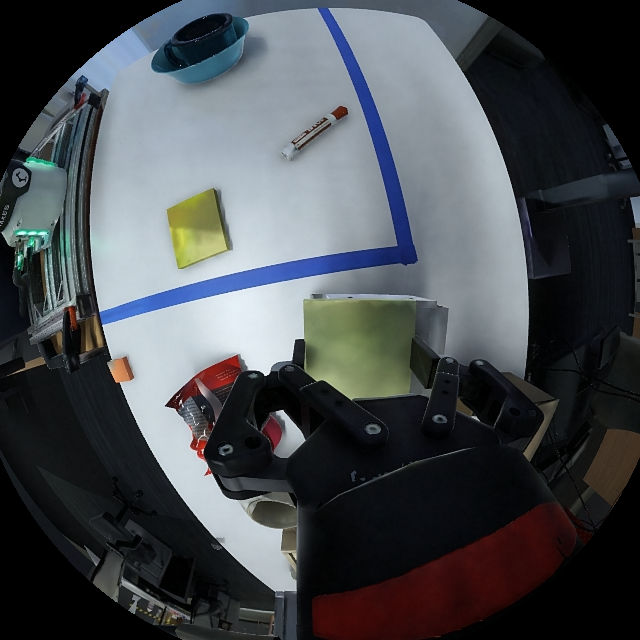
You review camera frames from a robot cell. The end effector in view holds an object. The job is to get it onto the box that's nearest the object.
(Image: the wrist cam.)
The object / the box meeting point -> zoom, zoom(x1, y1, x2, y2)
zoom(250, 170, 610, 530)
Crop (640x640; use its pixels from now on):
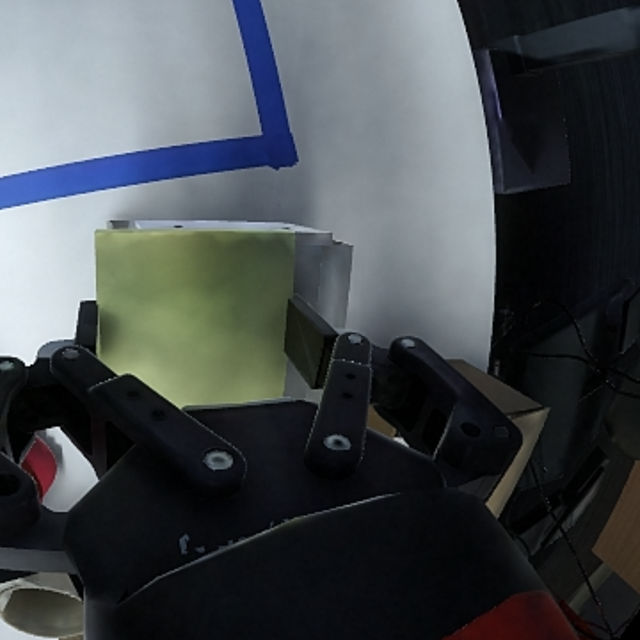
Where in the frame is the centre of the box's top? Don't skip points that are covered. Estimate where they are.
(235, 367)
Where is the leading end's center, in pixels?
(194, 322)
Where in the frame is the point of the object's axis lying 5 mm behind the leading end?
(196, 326)
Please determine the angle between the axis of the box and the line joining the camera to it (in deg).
29.1°
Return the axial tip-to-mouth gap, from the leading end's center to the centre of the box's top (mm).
4.5 mm
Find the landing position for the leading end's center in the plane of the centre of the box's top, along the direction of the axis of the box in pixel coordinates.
(192, 319)
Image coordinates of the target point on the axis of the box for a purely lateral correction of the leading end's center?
(238, 371)
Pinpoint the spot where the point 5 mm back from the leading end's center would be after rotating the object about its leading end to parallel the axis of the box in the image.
(196, 326)
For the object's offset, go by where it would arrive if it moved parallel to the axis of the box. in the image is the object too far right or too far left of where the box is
too far left
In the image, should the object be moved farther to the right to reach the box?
Yes
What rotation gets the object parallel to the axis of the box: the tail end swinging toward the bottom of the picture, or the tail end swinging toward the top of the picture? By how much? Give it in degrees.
down, 0.1°
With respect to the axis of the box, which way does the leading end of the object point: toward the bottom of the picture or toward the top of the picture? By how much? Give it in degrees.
down, 0.1°
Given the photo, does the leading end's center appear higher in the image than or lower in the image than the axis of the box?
higher
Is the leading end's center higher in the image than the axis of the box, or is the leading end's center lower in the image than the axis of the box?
higher
